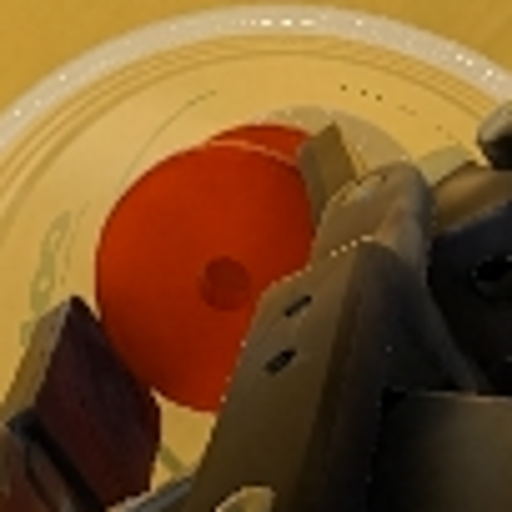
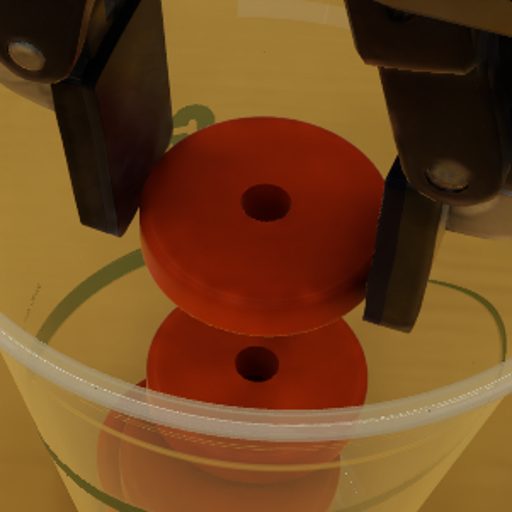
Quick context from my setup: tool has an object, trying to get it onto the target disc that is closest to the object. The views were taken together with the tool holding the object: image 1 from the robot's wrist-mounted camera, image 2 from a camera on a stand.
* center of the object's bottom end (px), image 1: [230, 268]
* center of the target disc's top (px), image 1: [264, 238]
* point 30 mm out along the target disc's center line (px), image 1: [250, 279]
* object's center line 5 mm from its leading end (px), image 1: [227, 276]
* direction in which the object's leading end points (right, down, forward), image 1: [0.15, -0.01, 0.99]
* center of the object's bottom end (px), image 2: [262, 241]
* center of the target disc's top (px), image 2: [257, 363]
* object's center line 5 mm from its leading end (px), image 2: [264, 220]
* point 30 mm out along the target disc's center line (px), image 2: [269, 250]
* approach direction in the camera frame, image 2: [0.05, 0.61, 0.79]
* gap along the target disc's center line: 28.4 mm
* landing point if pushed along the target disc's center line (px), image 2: [251, 347]
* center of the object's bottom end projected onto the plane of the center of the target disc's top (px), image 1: [245, 231]
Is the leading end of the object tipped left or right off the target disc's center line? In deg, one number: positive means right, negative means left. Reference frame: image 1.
-0.3
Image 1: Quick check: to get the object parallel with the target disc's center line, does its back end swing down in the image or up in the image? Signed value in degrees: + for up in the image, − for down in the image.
0.9
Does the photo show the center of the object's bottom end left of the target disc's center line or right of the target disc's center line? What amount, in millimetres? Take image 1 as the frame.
3.1 mm left
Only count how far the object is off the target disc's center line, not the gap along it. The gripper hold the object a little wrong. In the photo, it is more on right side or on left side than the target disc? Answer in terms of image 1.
Left side
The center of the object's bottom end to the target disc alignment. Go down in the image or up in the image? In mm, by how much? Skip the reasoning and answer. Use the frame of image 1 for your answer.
1.1 mm down
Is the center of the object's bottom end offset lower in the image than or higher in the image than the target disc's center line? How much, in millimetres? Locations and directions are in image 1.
1.1 mm higher
